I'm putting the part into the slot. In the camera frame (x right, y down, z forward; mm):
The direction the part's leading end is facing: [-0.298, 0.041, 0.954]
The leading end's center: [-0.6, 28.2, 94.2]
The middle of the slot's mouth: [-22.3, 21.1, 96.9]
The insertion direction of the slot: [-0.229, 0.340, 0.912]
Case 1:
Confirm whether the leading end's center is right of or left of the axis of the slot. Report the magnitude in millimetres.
21 mm right
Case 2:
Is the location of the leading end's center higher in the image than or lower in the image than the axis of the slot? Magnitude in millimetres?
8 mm lower
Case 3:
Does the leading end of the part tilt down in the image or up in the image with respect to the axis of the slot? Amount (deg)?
17° up
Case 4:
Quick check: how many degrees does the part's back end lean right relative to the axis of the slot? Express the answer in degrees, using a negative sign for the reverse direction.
5
